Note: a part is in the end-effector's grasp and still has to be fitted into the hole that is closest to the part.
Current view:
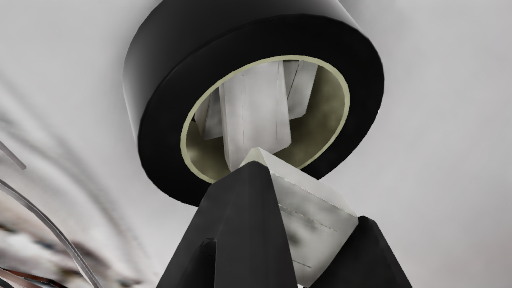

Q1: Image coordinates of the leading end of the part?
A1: (278, 208)
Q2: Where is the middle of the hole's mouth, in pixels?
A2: (268, 129)
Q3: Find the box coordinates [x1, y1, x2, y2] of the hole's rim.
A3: [186, 60, 344, 184]
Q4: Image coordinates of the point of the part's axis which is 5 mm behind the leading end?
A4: (285, 224)
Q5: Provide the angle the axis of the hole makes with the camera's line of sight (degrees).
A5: 49
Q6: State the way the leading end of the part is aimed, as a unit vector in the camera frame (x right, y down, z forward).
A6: [-0.25, -0.52, 0.82]
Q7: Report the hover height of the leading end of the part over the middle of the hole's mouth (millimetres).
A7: 16.6
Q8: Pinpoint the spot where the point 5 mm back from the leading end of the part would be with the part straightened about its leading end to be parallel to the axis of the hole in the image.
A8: (287, 227)
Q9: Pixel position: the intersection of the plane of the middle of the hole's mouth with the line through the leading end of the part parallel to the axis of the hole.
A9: (253, 152)
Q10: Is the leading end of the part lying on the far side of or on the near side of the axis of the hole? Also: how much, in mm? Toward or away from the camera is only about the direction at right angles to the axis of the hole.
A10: 5.2 mm to the far side
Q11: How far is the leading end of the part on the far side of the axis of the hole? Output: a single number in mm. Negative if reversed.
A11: 5.2
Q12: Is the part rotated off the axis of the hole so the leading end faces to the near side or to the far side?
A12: far side
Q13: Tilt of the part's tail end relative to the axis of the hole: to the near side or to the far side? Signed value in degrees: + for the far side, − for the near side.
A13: -15
